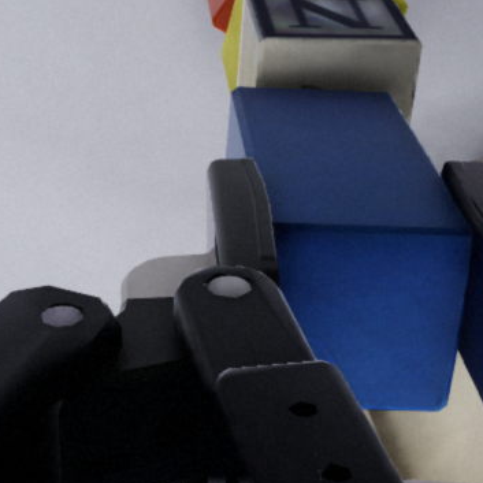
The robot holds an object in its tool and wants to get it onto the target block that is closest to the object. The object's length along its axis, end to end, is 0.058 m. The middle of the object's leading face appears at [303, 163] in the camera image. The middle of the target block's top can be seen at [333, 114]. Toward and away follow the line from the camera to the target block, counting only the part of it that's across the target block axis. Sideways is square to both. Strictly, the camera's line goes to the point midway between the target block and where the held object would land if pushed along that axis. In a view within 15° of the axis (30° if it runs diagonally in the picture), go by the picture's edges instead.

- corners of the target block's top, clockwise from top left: [260, 36], [424, 40], [402, 186], [247, 184]
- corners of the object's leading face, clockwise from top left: [229, 84], [392, 91], [373, 236], [218, 231]
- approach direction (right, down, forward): [-0.05, -0.48, 0.88]
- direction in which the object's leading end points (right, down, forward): [-0.03, -0.40, 0.92]
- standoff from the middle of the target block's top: 4.2 mm
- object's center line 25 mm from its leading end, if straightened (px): [326, 233]
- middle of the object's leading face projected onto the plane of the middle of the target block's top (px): [300, 152]
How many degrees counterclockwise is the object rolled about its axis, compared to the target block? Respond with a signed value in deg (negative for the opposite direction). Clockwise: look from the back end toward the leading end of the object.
-1
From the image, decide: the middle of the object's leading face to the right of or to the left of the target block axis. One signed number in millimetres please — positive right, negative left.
-8.1
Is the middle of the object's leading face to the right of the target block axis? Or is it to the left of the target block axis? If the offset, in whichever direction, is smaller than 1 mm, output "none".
left
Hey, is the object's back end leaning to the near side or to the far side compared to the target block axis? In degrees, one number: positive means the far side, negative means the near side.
-5
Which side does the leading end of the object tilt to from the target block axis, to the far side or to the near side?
far side
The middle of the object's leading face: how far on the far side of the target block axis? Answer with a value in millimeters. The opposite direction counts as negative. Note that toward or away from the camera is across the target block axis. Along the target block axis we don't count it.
5.2
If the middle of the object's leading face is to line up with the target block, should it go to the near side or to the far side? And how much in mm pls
5.2 mm to the near side
